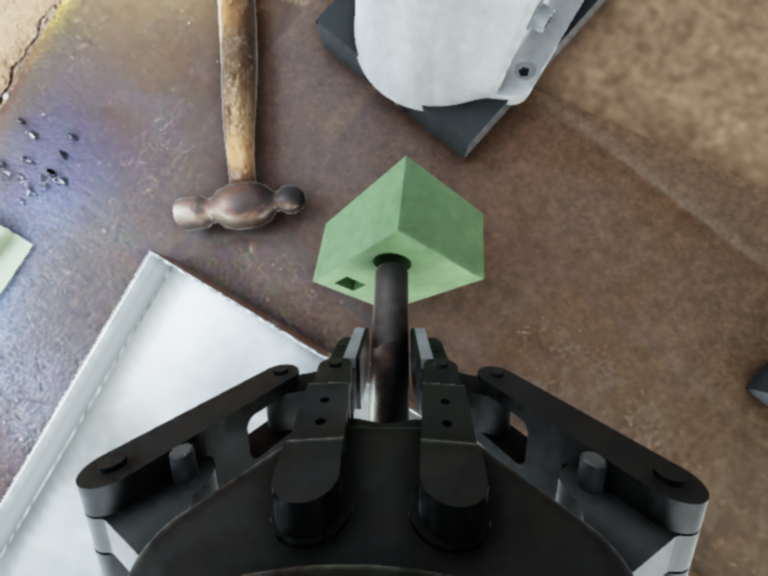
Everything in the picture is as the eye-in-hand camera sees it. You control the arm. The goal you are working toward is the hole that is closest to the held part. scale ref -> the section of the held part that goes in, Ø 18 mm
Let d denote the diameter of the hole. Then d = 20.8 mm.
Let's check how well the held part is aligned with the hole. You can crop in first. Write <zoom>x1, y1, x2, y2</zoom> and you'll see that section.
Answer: <zoom>300, 220, 490, 410</zoom>
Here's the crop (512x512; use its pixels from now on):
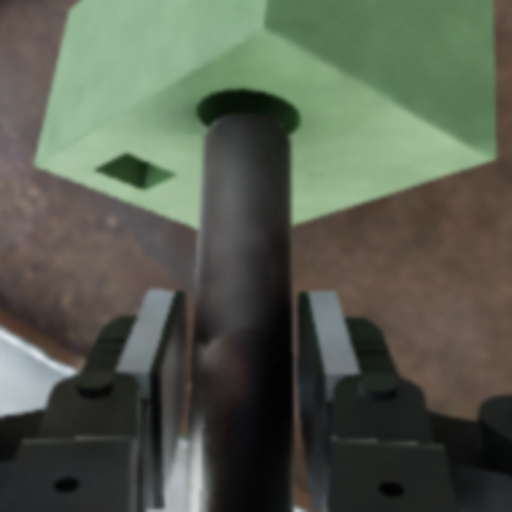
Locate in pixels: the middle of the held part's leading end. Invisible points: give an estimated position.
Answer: (247, 130)
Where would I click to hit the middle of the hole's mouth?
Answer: (248, 116)
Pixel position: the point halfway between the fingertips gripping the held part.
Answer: (241, 355)
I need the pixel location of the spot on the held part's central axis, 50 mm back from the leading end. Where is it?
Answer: (241, 378)
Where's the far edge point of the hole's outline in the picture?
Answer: (245, 140)
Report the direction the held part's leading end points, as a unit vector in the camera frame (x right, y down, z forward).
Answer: [0.03, -0.92, 0.40]
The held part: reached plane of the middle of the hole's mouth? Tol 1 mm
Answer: yes
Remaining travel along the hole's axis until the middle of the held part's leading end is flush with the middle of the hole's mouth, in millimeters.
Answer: 0.9 mm
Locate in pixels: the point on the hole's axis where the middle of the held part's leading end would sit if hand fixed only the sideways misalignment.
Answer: (247, 120)
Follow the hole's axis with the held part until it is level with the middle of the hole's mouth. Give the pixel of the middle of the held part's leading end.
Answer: (247, 126)
